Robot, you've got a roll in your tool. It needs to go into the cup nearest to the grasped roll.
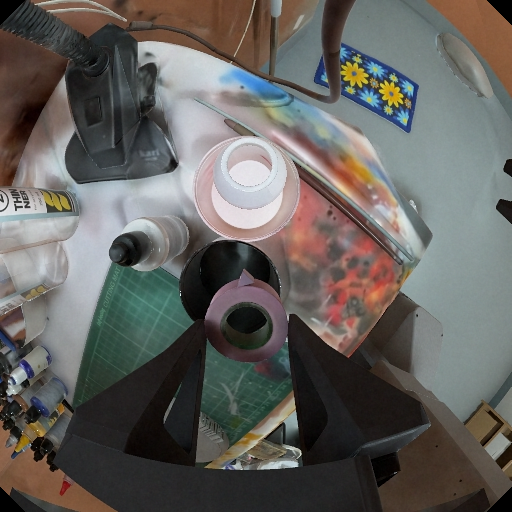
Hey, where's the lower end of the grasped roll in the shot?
(246, 314)
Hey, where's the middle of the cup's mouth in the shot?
(229, 292)
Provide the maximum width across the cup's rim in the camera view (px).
100 px
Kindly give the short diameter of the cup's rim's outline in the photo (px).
93 px
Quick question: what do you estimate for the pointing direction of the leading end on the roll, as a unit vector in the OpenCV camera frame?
[-0.03, -0.09, 1.00]
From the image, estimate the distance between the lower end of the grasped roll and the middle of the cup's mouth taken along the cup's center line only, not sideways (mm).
16.8 mm
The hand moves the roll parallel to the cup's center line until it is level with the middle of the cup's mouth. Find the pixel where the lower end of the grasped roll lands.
(246, 303)
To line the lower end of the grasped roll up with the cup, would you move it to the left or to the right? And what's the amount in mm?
Left, 11.6 mm
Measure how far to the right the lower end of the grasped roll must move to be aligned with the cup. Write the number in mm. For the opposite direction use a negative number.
-11.6
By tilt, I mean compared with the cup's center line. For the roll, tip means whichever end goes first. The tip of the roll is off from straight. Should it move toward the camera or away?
toward
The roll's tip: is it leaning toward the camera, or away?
away
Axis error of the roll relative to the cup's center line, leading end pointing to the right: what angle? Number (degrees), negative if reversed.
1
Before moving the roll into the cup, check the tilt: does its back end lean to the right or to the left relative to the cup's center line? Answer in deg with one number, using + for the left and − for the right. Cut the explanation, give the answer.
1
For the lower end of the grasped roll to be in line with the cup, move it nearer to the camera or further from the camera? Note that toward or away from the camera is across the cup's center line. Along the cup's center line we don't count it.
Nearer
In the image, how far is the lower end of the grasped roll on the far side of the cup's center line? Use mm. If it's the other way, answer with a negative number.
6.0
